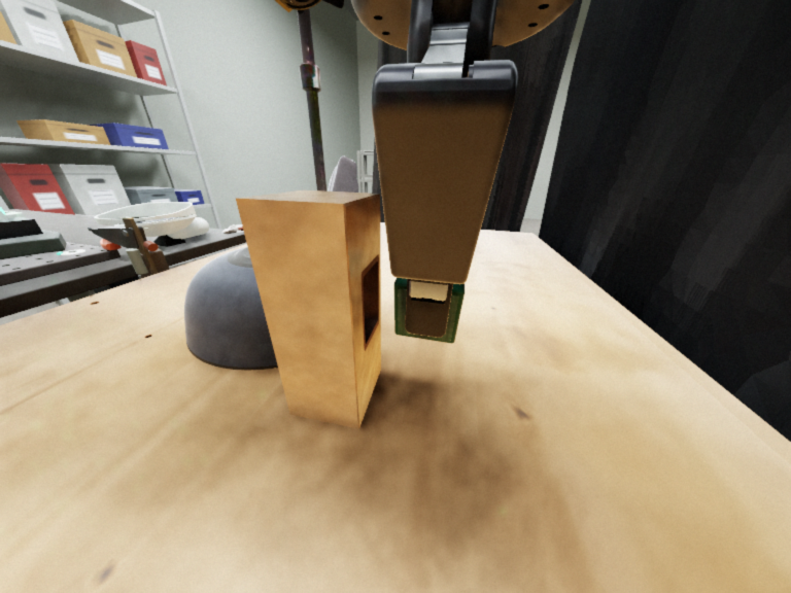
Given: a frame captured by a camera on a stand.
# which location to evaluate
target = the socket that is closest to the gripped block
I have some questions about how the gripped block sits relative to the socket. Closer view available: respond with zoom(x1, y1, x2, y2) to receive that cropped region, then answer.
zoom(320, 220, 460, 360)
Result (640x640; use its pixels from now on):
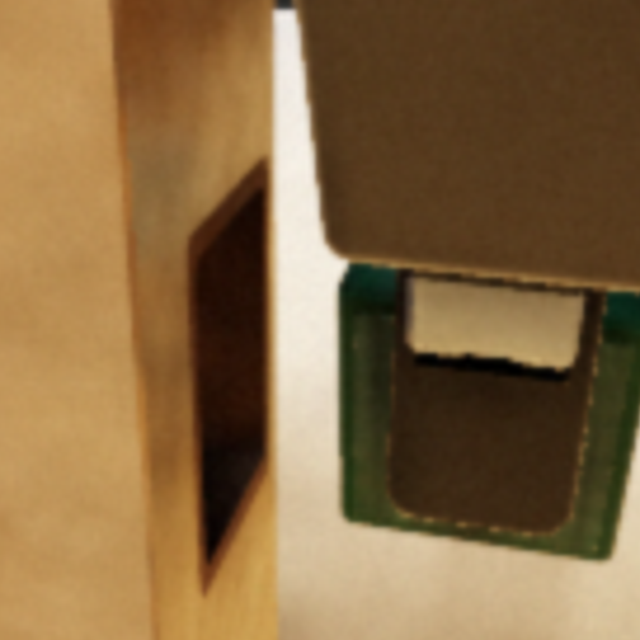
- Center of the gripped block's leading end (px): (357, 354)
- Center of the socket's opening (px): (235, 373)
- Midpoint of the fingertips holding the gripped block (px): (482, 442)
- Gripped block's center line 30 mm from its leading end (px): (588, 385)
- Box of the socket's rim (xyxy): [193, 181, 265, 572]
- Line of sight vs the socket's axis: 75 degrees
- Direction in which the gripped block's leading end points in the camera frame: [-0.98, -0.13, 0.18]

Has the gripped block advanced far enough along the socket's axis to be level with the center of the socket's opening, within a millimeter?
No
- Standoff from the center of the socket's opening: 13.0 mm
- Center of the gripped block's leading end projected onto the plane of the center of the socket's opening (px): (262, 343)
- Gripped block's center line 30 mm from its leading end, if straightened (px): (589, 381)

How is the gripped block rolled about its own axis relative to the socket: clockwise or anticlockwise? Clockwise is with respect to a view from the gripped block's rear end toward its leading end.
Anticlockwise

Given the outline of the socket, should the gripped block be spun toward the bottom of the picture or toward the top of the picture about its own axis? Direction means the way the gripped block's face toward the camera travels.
Up

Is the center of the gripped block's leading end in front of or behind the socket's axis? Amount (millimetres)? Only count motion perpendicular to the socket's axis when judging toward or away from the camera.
Behind, 11.8 mm

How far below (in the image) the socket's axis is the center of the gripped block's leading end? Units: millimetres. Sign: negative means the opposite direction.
-4.2

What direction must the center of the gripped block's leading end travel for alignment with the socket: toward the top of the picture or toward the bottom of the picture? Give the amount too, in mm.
Down, 4.2 mm

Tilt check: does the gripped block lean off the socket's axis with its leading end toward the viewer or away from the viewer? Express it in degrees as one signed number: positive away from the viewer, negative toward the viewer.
1

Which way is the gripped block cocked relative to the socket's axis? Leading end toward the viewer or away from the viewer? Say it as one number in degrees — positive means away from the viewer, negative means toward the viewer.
1

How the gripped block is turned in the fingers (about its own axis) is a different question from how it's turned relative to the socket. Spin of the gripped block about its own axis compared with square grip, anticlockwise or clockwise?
Anticlockwise
